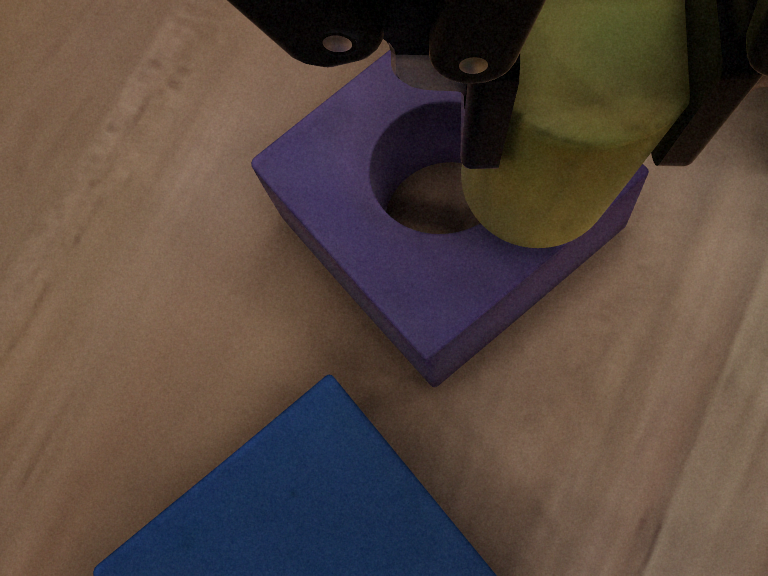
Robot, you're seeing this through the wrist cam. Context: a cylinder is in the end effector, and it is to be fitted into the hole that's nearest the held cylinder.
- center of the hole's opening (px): (442, 165)
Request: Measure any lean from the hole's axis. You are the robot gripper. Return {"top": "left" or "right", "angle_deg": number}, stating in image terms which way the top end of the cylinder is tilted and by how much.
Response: {"top": "right", "angle_deg": 4}
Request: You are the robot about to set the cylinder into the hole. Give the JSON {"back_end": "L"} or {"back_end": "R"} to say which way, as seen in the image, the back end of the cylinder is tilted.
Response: {"back_end": "R"}
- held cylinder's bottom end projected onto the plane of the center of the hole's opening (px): (535, 183)
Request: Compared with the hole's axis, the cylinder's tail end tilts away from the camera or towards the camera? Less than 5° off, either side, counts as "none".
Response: towards
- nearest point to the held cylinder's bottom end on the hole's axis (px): (441, 157)
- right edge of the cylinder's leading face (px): (613, 175)
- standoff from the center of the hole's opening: 5 mm
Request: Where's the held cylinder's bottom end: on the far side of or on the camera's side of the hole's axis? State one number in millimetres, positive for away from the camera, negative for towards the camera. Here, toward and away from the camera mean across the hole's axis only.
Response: -6
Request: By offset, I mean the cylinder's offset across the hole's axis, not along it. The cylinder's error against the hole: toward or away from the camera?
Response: Toward
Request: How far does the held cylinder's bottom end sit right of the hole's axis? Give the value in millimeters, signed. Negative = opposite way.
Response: +24
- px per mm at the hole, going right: 3.8
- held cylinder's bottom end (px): (536, 175)
